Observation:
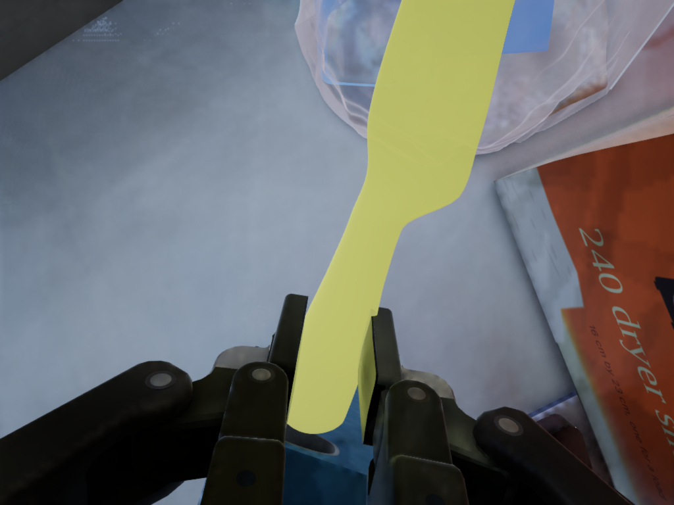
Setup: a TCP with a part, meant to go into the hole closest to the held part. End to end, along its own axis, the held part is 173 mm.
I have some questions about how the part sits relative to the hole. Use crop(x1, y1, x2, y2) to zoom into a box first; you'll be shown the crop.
crop(140, 195, 450, 505)
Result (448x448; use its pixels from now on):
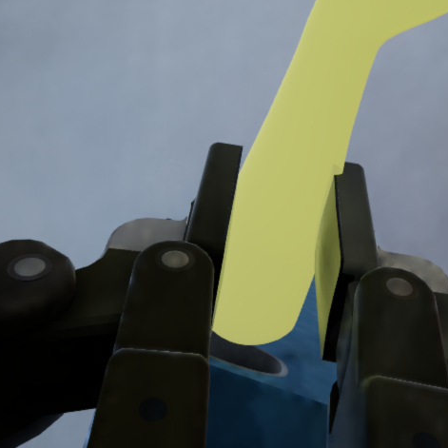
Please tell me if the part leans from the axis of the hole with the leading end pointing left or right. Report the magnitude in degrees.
right, 2°
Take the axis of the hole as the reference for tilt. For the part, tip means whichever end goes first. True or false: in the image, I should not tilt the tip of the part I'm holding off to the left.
False
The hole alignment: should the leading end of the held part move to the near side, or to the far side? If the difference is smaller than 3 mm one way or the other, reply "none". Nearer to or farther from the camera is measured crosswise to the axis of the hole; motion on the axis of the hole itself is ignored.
none
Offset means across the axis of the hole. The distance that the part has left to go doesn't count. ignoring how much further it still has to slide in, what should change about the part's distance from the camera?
make it closer
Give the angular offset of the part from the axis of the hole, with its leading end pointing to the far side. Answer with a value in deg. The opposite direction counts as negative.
28
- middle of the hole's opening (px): (226, 348)
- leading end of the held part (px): (238, 339)
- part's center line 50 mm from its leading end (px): (293, 191)
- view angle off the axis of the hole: 65°
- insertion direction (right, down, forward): [-0.38, 0.92, 0.07]
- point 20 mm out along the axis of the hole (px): (257, 273)
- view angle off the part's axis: 37°
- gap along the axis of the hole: 2.3 mm
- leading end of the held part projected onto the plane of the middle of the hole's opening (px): (235, 348)
